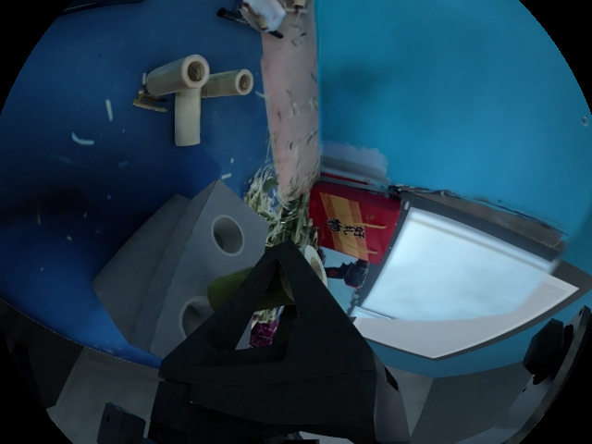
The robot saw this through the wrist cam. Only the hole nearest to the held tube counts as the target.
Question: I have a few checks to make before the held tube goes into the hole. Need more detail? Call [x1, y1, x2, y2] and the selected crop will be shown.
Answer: [150, 224, 370, 444]
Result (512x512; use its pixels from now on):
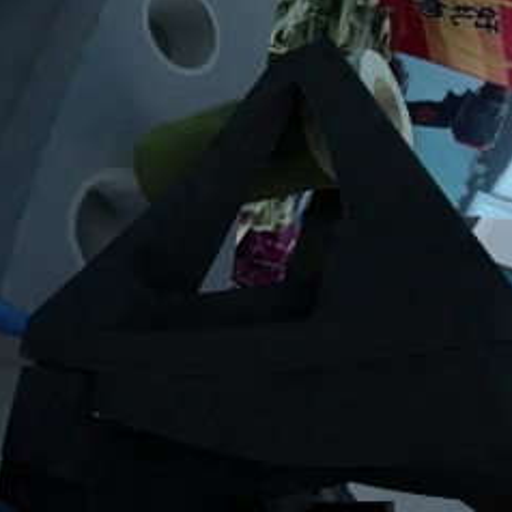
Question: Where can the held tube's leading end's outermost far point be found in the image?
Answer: [200, 168]
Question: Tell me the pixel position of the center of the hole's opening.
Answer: [124, 231]
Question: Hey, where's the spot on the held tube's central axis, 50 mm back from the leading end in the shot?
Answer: [330, 126]
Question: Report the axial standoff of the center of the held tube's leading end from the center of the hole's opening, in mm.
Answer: 15 mm
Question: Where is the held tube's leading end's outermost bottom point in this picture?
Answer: [179, 217]
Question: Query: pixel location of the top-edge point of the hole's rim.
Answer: [115, 175]
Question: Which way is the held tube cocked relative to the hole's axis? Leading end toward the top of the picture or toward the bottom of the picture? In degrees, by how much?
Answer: down, 2.1°
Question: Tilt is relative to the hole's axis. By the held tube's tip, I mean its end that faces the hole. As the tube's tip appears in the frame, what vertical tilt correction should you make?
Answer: Tip tilted up
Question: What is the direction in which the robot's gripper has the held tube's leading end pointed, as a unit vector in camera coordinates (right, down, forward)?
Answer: [-0.87, 0.36, 0.32]
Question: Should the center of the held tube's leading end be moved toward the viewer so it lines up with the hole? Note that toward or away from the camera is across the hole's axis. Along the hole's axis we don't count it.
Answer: yes
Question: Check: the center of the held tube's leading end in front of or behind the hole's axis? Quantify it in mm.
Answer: behind, 8 mm
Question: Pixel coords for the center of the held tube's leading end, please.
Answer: [169, 170]
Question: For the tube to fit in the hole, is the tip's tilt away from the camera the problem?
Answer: No
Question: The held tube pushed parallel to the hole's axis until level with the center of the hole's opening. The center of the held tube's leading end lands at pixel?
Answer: [139, 176]
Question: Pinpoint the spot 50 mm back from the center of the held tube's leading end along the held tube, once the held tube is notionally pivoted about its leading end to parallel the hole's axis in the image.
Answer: [315, 136]
